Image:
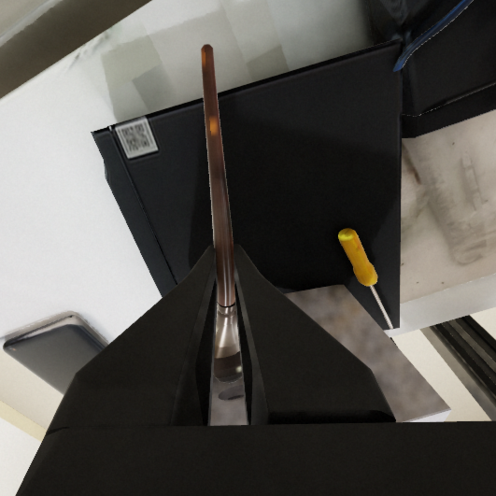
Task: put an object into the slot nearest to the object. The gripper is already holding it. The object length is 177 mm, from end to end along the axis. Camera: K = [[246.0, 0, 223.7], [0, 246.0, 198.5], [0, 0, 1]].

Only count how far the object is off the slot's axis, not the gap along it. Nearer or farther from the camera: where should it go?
nearer
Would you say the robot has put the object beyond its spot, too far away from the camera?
Yes
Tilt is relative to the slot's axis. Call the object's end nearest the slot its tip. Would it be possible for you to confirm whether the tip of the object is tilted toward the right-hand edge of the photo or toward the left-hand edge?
It is tilted toward the right-hand edge.
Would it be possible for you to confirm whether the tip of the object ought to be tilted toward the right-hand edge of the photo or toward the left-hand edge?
It ought to be tilted toward the left-hand edge.
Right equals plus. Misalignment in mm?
-2 mm
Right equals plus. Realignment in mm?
2 mm
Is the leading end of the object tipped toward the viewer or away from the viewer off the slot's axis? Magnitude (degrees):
away, 1°
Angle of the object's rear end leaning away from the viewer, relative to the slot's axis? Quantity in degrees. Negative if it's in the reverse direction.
-1
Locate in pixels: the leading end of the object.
[232, 381]
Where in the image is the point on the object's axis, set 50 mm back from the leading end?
[228, 326]
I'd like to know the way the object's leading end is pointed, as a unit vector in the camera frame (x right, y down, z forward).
[0.05, 0.90, 0.43]
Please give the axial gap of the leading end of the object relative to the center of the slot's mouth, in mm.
4 mm
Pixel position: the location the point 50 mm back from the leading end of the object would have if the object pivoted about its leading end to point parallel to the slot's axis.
[231, 325]
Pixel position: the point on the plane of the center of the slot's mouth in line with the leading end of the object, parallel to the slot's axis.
[232, 385]
